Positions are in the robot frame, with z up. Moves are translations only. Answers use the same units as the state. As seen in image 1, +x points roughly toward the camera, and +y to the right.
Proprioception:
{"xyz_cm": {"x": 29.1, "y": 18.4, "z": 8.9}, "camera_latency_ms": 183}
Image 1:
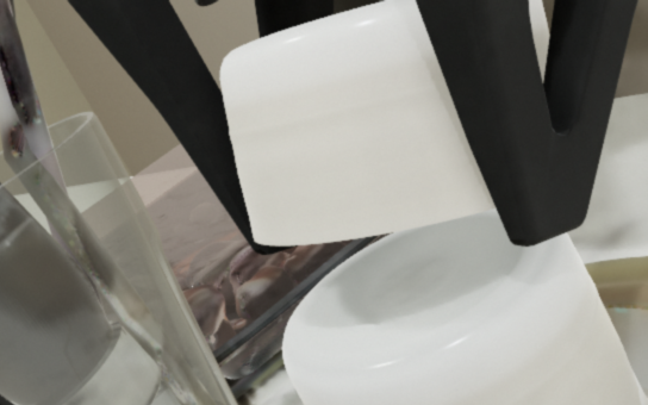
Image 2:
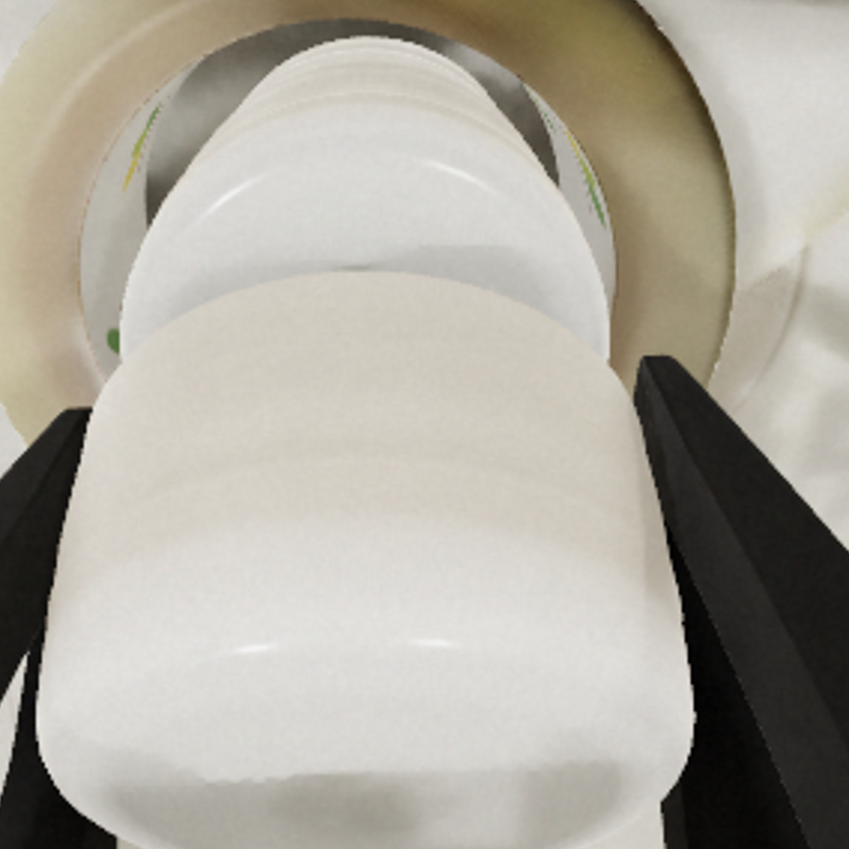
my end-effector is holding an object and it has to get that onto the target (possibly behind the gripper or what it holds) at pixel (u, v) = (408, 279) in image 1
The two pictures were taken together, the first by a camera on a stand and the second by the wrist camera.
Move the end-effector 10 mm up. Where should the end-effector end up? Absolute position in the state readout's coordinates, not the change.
{"x": 29.1, "y": 18.4, "z": 9.9}
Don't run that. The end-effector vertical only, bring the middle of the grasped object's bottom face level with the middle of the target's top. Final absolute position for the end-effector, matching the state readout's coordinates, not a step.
{"x": 29.1, "y": 18.4, "z": 7.8}
